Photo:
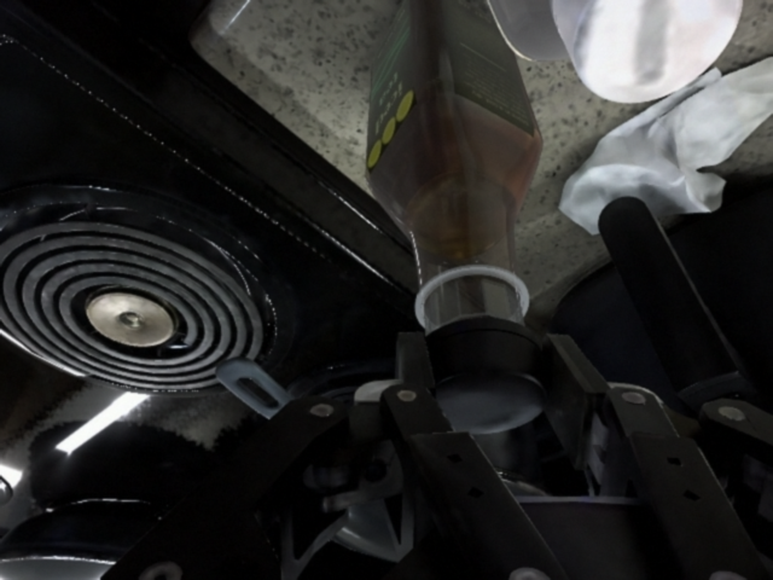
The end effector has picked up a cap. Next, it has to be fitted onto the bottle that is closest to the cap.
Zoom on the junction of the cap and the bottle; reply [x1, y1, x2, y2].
[320, 220, 530, 430]
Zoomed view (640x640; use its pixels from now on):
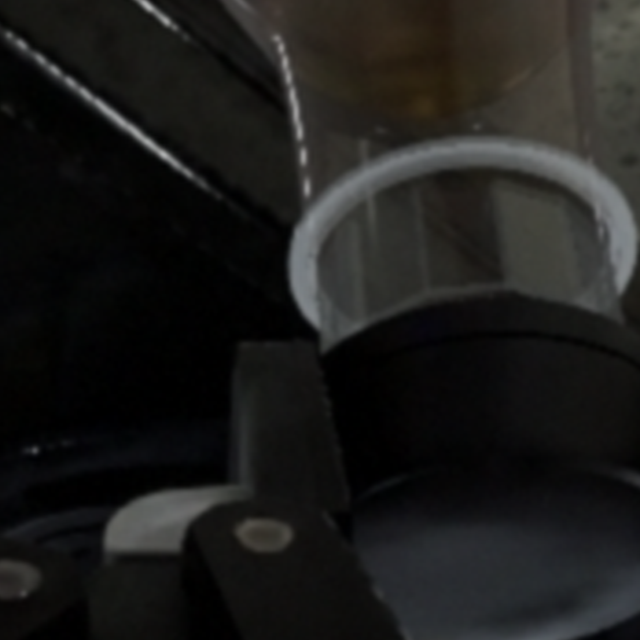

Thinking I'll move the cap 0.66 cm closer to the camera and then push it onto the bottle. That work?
Not yet. That move goes the wrong way. Shift the cap 0.66 cm farther from the camera. Then guide it straight on.

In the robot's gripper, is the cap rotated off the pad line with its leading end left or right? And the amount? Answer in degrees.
0.1° left

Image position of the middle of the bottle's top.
(475, 379)

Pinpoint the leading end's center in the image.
(476, 408)

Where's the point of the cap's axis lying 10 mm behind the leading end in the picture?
(487, 493)

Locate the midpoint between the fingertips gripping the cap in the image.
(483, 435)

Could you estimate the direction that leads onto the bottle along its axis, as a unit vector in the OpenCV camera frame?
[0.00, -0.74, 0.68]

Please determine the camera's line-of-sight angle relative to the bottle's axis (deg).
53.5

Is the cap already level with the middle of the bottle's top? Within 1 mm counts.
no

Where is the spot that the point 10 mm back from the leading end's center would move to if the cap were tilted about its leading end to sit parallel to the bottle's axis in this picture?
(486, 492)

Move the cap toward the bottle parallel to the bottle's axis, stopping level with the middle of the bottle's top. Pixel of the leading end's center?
(467, 342)
